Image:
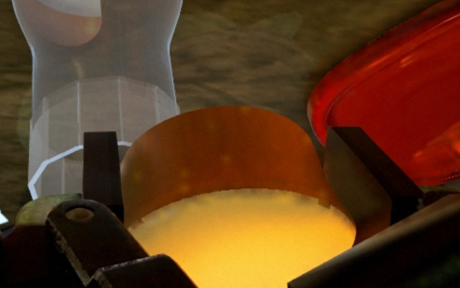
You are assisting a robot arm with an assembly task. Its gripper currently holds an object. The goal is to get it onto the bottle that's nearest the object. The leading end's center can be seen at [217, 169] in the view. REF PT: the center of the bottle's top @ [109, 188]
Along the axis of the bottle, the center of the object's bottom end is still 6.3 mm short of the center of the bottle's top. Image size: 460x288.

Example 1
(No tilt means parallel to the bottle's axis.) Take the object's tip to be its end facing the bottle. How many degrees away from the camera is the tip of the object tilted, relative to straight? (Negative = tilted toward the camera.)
3°

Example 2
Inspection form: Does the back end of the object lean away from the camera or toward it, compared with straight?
The back end leans 3° toward the camera.

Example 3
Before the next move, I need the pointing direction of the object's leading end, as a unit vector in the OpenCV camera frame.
[-0.03, -0.72, 0.70]

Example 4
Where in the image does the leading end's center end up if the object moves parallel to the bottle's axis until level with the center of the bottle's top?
[213, 147]

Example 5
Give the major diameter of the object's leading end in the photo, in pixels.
196

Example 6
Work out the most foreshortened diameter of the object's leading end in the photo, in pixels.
116

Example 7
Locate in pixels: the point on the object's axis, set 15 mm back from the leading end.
[226, 225]

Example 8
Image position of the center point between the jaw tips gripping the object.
[217, 163]

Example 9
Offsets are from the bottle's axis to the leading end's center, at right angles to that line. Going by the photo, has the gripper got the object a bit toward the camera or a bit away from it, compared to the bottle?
A bit toward the camera, 13.5 mm.

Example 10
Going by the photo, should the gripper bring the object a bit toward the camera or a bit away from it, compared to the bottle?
A bit away from the camera, 13.5 mm.

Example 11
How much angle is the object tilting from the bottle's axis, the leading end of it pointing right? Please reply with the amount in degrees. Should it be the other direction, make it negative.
0
